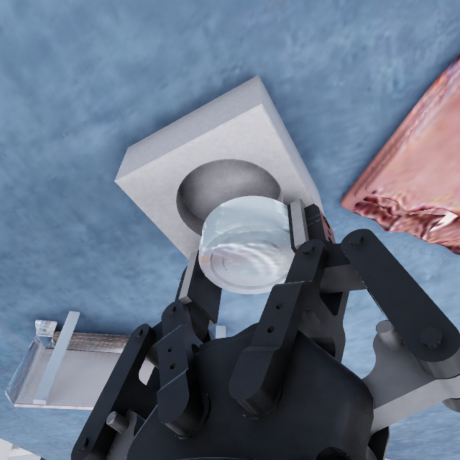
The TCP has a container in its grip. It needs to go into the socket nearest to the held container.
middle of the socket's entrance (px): [229, 204]
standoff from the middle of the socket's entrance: 2.2 mm
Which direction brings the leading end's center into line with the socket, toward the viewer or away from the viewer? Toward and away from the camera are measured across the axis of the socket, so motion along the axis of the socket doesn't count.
toward
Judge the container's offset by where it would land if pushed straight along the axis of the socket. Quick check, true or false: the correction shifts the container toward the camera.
True
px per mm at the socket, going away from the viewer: 1.5
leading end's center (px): [250, 231]
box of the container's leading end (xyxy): [202, 194, 298, 263]
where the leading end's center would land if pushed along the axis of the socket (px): [250, 228]
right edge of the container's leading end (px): [298, 230]
